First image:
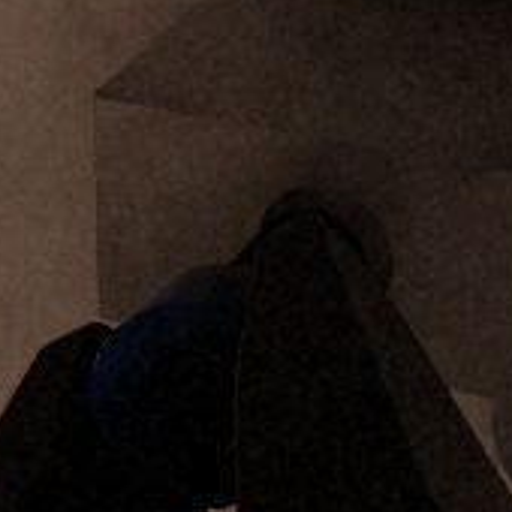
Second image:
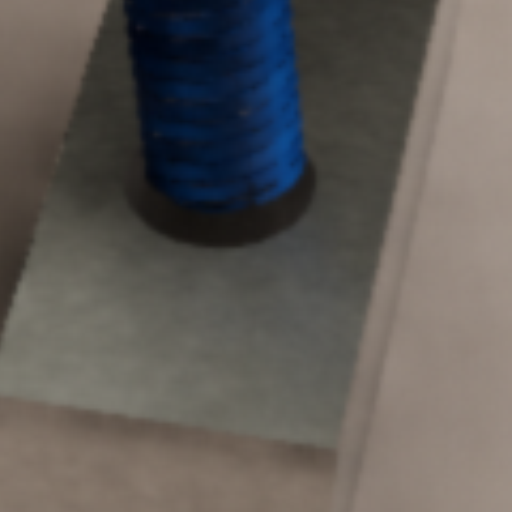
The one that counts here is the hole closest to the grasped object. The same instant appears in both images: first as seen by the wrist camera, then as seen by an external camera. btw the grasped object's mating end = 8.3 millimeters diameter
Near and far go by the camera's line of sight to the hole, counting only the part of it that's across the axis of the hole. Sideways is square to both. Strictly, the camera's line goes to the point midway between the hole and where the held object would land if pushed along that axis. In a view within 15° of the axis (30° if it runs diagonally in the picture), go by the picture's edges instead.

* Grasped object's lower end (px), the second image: x=225, y=169
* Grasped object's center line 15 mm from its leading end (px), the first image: x=251, y=333

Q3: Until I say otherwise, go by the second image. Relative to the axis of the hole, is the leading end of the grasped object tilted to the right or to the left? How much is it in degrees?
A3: 9 deg right

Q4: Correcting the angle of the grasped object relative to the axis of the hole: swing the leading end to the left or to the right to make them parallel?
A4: Left
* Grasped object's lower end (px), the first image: x=310, y=263
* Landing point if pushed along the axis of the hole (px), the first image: x=317, y=254

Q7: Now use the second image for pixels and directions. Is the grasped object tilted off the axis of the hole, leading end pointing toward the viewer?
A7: Yes
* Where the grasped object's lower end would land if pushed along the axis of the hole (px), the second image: x=223, y=188

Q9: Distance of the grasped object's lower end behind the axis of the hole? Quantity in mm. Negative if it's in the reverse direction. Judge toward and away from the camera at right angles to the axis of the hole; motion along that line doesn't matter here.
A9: -1
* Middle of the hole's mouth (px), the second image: x=219, y=180
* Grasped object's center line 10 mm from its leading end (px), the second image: x=206, y=9
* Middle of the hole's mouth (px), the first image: x=325, y=251
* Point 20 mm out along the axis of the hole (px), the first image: x=211, y=393
